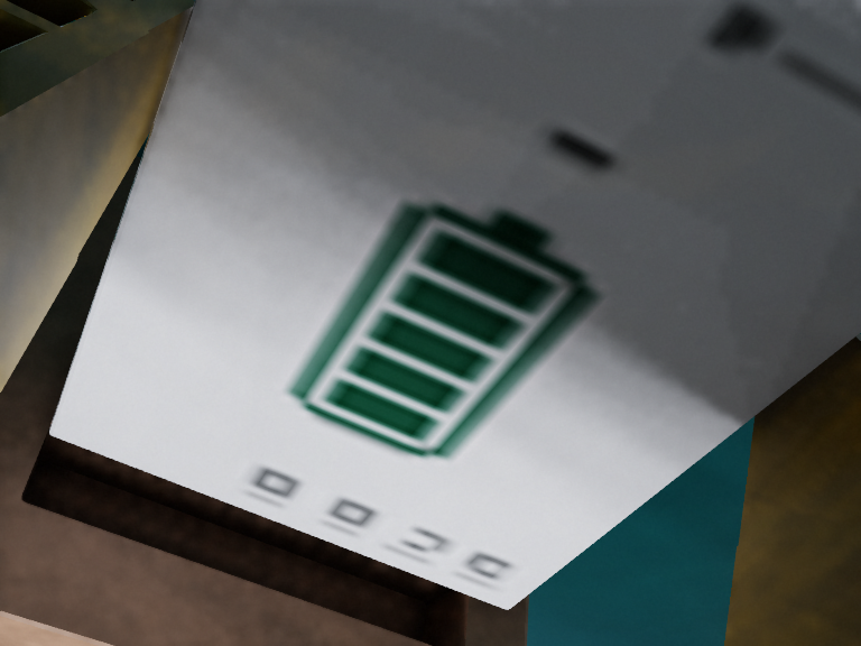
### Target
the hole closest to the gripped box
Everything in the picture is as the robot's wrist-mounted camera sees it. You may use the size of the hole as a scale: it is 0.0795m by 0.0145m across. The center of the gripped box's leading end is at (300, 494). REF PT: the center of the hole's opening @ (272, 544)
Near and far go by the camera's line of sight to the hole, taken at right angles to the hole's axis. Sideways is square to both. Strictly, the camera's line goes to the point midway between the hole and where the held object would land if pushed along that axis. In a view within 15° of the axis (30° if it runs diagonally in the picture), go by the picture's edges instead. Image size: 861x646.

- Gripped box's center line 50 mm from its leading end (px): (437, 310)
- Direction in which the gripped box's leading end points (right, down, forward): [-0.44, 0.58, 0.69]
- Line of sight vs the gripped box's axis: 34.5°
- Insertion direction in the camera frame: [-0.55, 0.48, 0.68]
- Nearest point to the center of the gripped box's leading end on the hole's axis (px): (301, 523)
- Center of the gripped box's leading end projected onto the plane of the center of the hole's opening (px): (271, 517)
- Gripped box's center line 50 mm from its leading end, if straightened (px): (484, 352)

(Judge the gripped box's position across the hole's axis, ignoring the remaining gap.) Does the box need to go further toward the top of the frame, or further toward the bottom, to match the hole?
Further toward the bottom

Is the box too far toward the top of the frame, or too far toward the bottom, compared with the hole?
Too far toward the top

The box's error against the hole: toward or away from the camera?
Away

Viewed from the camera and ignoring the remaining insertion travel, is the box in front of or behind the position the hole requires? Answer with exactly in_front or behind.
behind

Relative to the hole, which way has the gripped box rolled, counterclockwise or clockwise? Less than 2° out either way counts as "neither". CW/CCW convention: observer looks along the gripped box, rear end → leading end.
Clockwise

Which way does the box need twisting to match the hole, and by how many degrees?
Counterclockwise, 4.8°

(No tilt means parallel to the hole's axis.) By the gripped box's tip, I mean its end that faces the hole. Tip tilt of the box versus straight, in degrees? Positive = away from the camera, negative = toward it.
+1.8°

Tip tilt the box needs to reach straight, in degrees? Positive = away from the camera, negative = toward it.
-1.8°

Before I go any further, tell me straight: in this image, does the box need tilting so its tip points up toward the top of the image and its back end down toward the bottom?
Yes
